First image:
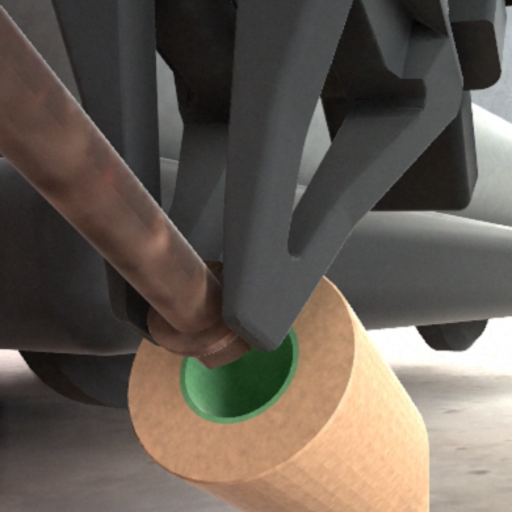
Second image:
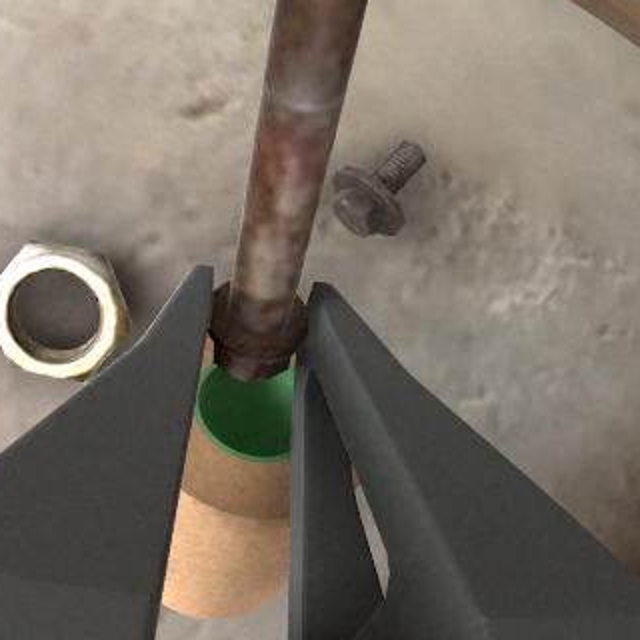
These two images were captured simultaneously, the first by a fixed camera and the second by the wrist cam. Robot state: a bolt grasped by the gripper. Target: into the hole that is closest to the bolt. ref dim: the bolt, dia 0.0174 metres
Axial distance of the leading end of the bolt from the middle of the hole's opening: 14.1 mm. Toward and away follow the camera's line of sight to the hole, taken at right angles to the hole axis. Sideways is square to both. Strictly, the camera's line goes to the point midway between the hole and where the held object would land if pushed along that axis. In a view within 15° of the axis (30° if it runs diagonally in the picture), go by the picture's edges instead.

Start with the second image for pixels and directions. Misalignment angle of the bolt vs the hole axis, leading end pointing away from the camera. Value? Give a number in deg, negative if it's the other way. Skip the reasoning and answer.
1.5
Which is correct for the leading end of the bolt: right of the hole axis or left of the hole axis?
Left
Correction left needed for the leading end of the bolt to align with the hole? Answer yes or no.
No
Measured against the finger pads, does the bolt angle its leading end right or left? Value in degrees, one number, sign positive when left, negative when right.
-2.1
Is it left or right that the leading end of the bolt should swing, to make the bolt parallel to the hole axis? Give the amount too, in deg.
Left, 3.7°
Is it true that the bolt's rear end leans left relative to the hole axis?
Yes
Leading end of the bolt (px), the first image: (222, 333)
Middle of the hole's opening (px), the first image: (238, 363)
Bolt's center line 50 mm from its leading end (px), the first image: (40, 128)
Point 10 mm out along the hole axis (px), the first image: (213, 339)
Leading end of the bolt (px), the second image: (250, 352)
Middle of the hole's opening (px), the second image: (257, 404)
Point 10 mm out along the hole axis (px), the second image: (269, 373)
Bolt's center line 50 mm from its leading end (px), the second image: (301, 103)
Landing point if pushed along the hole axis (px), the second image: (235, 398)
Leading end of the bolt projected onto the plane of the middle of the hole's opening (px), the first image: (257, 367)
